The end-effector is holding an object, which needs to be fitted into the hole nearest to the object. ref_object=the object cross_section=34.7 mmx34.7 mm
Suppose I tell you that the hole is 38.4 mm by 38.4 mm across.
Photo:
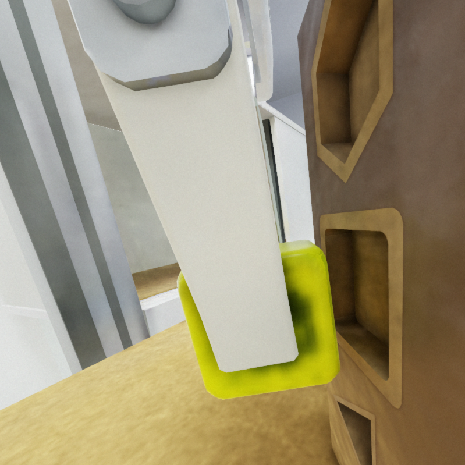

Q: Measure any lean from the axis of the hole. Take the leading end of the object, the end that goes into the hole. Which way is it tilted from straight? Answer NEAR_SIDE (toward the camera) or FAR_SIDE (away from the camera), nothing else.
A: NEAR_SIDE

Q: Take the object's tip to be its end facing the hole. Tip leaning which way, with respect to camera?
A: Toward the camera.

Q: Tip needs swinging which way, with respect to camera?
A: Away from the camera.

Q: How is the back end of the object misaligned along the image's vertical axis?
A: Tilted up
